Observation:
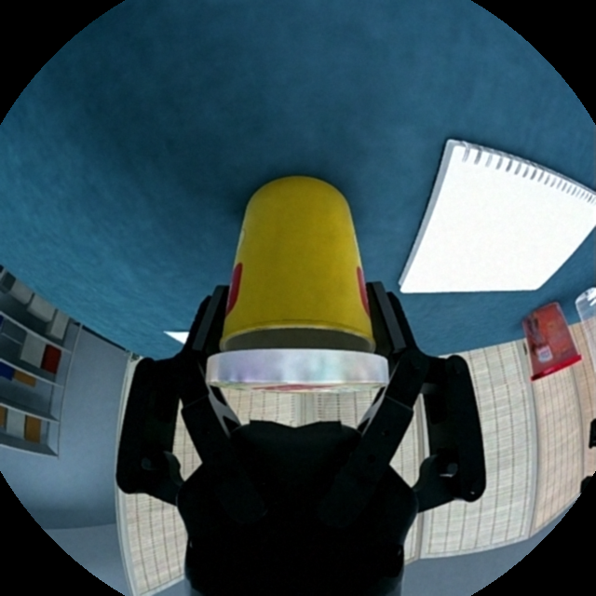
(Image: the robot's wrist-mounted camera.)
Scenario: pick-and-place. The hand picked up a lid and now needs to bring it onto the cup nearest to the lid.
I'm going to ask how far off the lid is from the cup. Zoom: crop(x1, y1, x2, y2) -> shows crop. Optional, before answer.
crop(140, 140, 460, 460)
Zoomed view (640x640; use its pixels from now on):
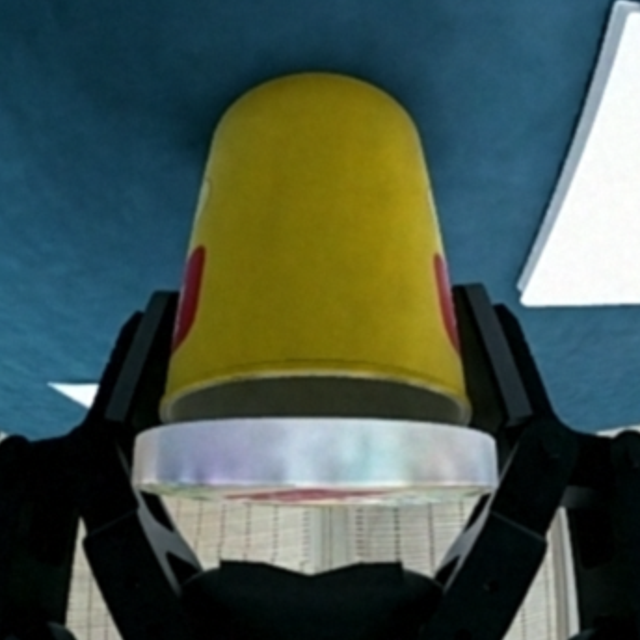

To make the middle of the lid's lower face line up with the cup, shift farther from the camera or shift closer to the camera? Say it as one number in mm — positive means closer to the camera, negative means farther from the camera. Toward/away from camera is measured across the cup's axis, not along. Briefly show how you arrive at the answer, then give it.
Leading end at [315, 456], cup at [315, 432]
Gap along the axis ≈ 6.7 mm
Pushed straight on, it lands at [315, 425]
Its miss has a component of 7.4 px closer to the camera
Scale that way ≈ 1.32 px/mm
Offset = 7.4 / 1.32 = 5.6 mm
Answer: -5.6

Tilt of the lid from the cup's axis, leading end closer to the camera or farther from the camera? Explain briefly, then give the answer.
If it were straight, the lid would be seen about 77° from end-on
It's seen about 82° from end-on
Its rear end leans 82 - 77 = 5° farther from the camera, so its leading end points closer to the camera
Answer: Closer
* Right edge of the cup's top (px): [466, 429]
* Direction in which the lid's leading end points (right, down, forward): [0.01, -0.90, 0.43]
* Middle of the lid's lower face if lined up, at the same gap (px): [315, 462]
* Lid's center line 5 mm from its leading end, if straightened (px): [315, 480]
